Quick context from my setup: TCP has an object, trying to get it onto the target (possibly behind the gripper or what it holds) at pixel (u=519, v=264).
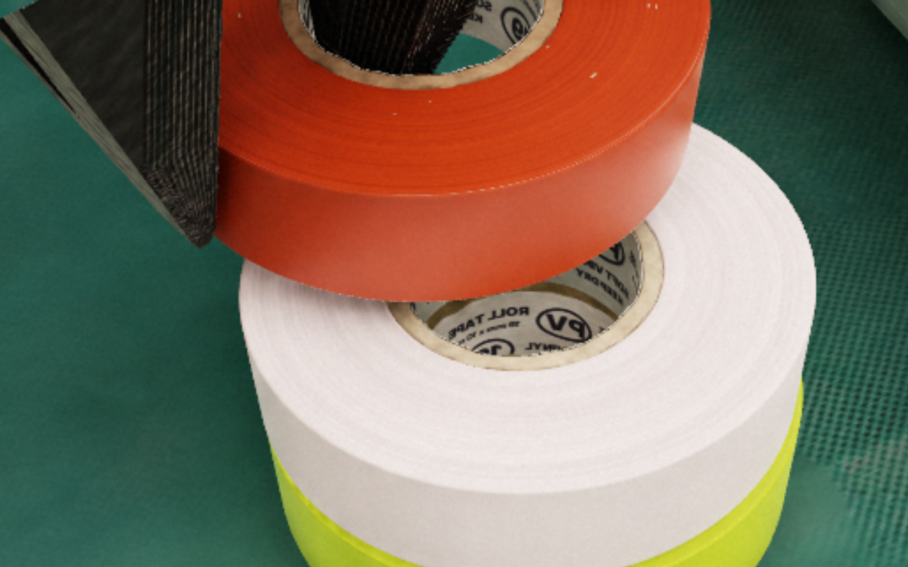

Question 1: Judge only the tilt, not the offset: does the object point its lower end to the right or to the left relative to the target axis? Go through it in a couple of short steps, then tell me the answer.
Lower end at (421, 104)
10 mm back along its center line: (421, 48)
If it were straight, that would be at (417, 45)
The difference has a component of 3.7 px to the right
At about 7.33 px/mm, that's 3.7 / 7.33 = 0.5 mm
Its tail end leans asin(0.5 / 10) = 3° that way, so its lower end points to the left
=> left

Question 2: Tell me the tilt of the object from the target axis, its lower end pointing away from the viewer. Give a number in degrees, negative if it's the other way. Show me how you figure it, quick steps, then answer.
If it were straight, the object would be seen about 52° from end-on
It's seen about 49° from end-on
Its tail end leans 52 - 49 = 3° toward the viewer, so its lower end points away from the viewer
=> 3

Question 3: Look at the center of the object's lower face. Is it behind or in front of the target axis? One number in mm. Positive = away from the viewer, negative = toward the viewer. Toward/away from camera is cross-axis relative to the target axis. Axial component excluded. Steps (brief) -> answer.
Lower end at (421, 104), target at (519, 264)
Gap along the axis ≈ 6.9 mm
Pushed straight on, it lands at (424, 143)
Its miss has a component of 126.9 px away from the viewer
Scale that way ≈ 4.79 px/mm
Offset = 126.9 / 4.79 = 26.5 mm
=> 26.5
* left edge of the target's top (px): (236, 280)
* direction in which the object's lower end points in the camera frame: [0.06, 0.60, 0.80]
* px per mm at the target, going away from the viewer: 5.2
